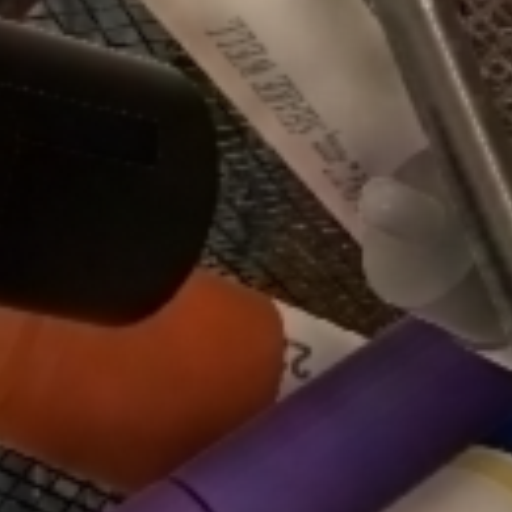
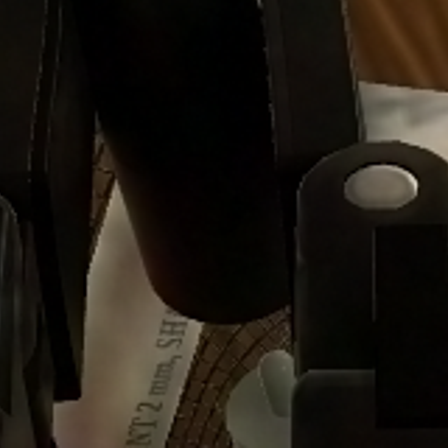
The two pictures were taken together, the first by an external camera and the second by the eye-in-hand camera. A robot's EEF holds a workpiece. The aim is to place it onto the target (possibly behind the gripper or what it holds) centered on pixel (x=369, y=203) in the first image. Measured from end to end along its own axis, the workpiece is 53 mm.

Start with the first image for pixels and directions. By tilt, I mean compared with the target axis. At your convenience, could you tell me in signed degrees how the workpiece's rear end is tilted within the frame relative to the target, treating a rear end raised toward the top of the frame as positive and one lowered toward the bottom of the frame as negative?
+9.3°
